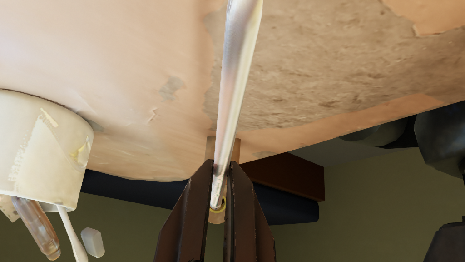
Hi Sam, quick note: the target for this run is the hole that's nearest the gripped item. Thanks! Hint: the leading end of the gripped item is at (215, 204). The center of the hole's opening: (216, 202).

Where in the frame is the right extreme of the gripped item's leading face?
(221, 204)

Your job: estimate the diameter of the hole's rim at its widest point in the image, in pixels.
16 px

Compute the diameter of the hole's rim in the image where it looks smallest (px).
16 px

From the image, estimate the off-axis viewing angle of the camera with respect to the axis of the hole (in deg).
10°

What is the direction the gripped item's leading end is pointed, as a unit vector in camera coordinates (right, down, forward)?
[-0.08, 0.43, 0.90]

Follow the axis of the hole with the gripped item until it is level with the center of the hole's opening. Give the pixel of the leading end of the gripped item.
(216, 200)

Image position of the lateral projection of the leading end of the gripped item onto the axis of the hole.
(215, 206)

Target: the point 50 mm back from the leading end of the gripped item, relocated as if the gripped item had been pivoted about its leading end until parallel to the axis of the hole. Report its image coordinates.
(210, 221)

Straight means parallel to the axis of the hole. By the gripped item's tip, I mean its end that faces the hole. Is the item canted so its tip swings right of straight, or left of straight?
Left

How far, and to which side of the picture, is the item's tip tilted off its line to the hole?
5° to the left

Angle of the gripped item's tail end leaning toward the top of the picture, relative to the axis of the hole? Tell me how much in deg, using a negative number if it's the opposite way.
+22

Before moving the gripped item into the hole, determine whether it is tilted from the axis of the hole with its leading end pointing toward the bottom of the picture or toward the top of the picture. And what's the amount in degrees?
down, 22°

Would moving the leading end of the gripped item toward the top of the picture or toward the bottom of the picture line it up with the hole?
down
